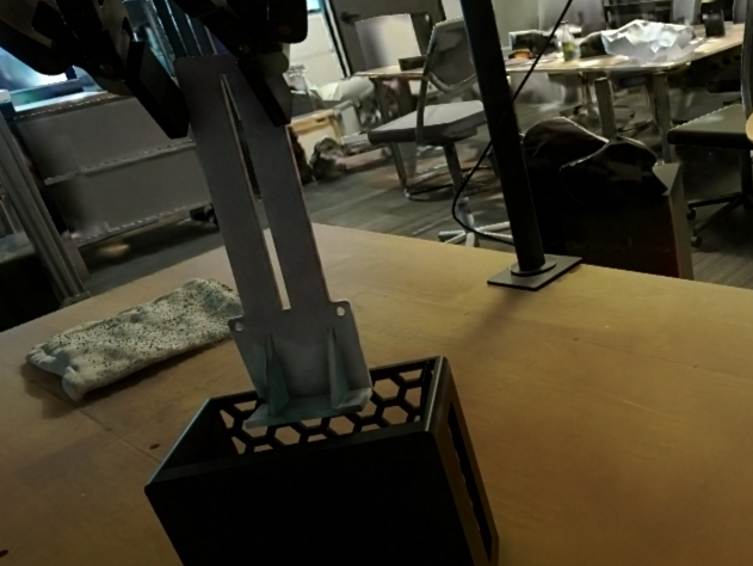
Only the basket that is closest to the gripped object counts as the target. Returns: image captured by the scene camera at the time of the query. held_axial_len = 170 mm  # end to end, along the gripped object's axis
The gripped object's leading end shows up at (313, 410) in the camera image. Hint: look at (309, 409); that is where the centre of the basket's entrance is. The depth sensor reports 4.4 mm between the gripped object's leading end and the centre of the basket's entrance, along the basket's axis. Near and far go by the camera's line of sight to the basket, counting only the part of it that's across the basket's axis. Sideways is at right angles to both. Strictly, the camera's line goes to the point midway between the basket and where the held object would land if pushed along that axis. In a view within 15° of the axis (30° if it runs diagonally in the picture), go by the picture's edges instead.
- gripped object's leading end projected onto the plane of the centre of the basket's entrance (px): (315, 417)
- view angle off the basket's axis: 64 deg

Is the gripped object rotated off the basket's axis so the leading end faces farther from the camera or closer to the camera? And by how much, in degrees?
closer, 8 deg

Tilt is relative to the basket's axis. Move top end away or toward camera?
toward

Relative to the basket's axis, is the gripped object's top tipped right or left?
right

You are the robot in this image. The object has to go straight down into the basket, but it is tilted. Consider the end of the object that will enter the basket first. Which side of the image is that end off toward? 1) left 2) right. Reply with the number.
1
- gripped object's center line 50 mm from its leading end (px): (288, 314)
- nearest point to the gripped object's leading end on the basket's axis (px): (307, 402)

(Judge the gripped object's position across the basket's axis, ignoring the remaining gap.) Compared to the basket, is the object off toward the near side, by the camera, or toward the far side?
Toward the near side, 10.6 mm.

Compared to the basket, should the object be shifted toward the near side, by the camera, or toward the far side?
Toward the far side, 10.6 mm.

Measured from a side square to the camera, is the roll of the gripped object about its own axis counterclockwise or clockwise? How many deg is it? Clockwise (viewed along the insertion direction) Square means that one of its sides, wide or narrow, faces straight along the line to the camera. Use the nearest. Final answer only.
clockwise, 19 deg
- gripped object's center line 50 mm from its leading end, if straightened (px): (278, 320)
